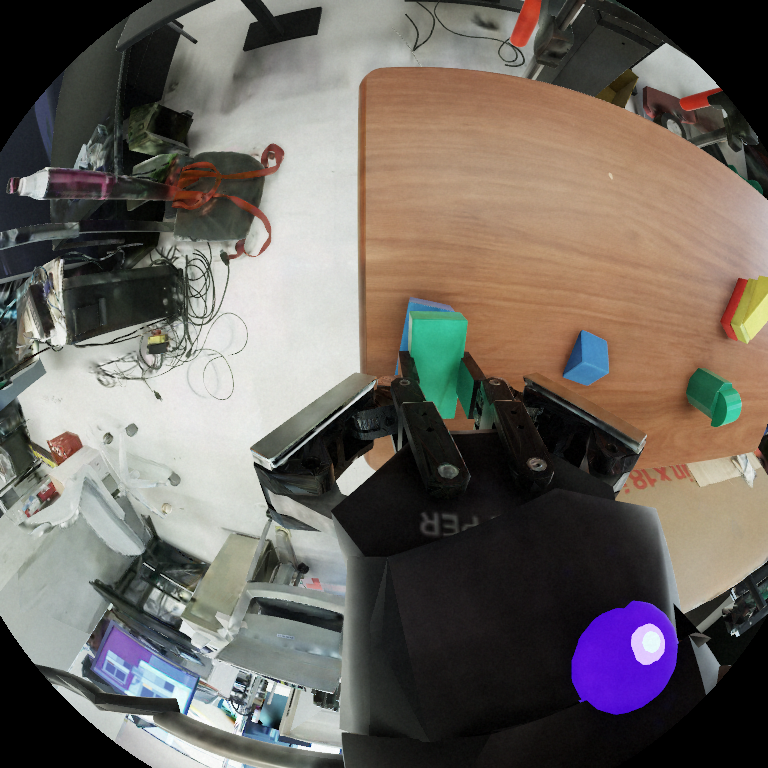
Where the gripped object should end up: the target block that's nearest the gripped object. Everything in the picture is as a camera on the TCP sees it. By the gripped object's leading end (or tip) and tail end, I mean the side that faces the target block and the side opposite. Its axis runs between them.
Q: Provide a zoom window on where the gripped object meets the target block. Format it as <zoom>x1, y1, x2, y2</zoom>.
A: <zoom>340, 280, 510, 450</zoom>
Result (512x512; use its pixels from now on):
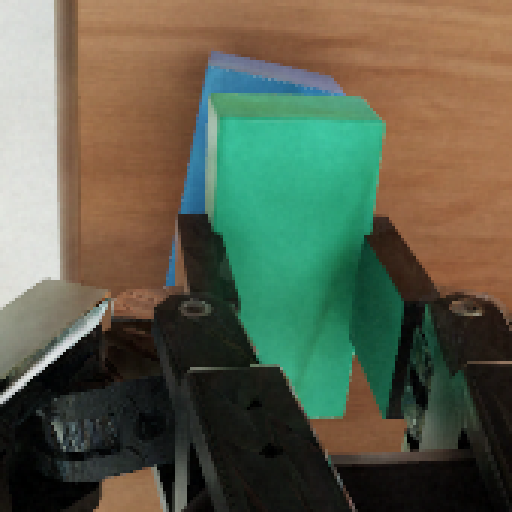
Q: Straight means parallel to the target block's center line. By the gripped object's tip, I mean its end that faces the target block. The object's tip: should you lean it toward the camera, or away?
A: away
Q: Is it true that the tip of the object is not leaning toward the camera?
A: No
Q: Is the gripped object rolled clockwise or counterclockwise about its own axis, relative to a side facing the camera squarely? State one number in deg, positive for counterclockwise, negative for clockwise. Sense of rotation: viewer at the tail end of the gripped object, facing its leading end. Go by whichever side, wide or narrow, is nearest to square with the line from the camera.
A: -22
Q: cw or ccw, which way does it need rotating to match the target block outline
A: cw
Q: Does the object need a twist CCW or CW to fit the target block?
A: It needs a 9° twist CW.
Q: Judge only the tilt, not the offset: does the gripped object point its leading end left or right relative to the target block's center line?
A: Left
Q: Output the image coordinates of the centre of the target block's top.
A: (248, 218)
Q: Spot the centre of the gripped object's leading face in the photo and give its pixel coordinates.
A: (275, 245)
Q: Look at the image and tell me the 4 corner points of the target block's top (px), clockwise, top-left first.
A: (206, 64), (349, 94), (284, 358), (153, 332)
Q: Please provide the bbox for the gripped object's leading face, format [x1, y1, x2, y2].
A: [195, 92, 363, 378]
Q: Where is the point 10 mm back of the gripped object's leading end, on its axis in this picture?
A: (284, 270)
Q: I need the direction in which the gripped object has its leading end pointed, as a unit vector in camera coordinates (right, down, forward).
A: [-0.03, -0.51, 0.86]
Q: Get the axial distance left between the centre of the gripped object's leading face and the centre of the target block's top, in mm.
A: 18.9
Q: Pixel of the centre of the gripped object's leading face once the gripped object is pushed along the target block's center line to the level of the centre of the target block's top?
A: (271, 218)
